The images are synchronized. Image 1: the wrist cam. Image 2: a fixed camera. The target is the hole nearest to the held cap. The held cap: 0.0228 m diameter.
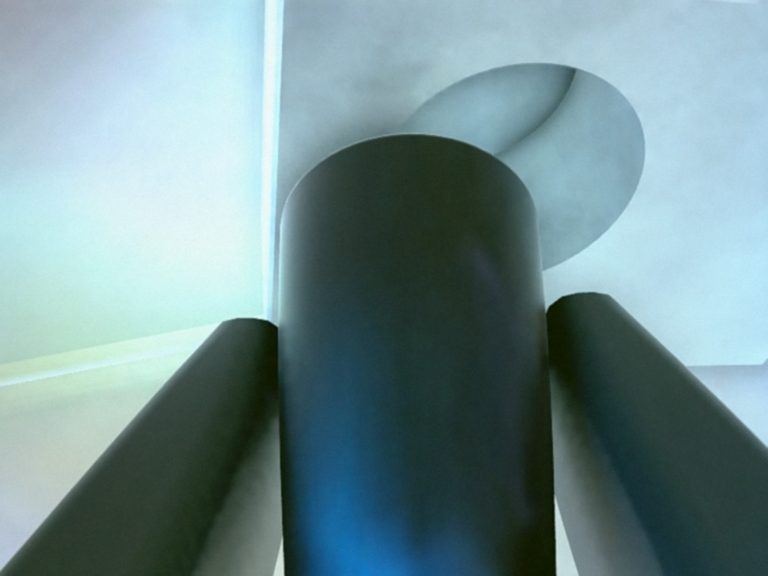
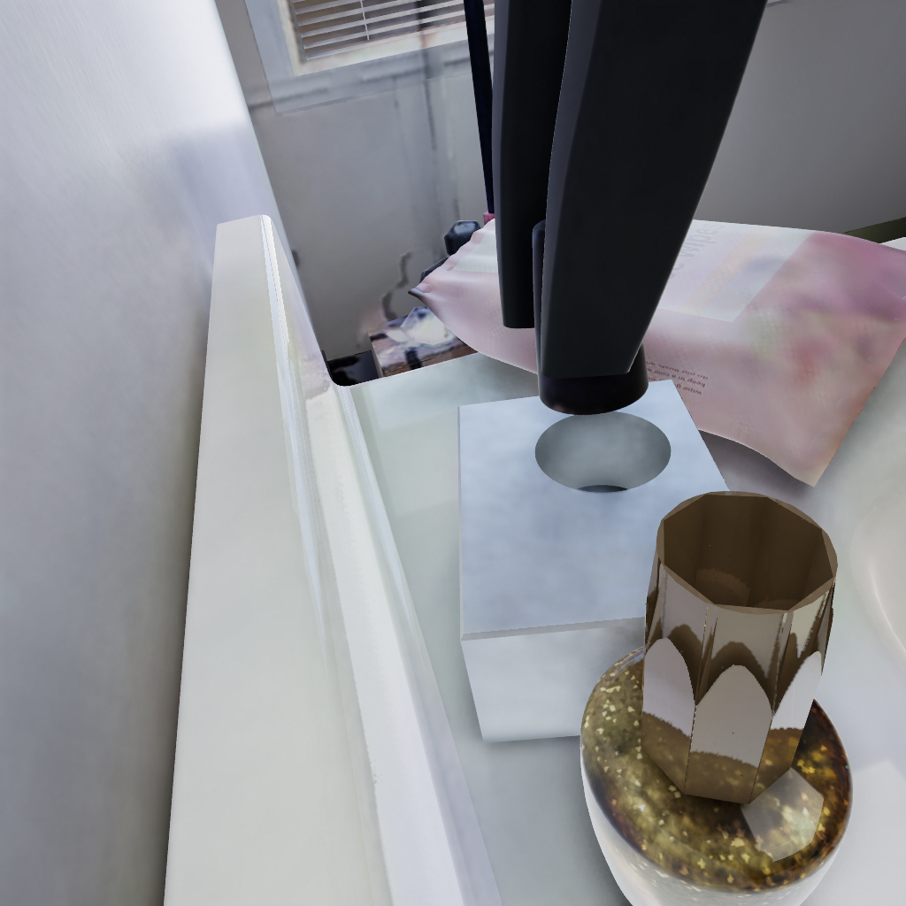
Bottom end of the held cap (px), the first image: (408, 231)
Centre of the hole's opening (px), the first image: (507, 186)
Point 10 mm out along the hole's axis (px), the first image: (533, 256)
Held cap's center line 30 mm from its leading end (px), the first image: (419, 556)
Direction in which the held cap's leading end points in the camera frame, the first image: [0.00, -0.75, 0.66]
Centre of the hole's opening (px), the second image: (601, 448)
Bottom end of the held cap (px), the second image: (593, 390)
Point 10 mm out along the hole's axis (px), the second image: (600, 408)
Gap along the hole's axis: 7 mm
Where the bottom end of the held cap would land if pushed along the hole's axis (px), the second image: (593, 418)
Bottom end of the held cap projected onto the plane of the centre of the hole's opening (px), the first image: (397, 181)

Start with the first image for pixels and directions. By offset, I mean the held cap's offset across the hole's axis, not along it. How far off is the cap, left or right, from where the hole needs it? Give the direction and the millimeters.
10 mm left

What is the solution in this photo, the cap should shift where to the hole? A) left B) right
B

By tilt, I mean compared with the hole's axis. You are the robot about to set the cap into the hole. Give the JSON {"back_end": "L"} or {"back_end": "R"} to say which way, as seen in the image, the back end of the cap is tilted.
{"back_end": "L"}

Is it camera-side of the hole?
Yes.

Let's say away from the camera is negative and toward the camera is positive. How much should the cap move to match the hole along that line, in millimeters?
-5 mm

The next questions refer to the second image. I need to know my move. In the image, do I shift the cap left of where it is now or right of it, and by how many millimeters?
Right of it, 2 mm

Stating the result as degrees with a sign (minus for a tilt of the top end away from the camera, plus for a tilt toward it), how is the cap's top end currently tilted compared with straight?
-6°

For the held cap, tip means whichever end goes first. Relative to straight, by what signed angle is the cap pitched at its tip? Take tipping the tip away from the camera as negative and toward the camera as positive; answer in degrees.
+6°
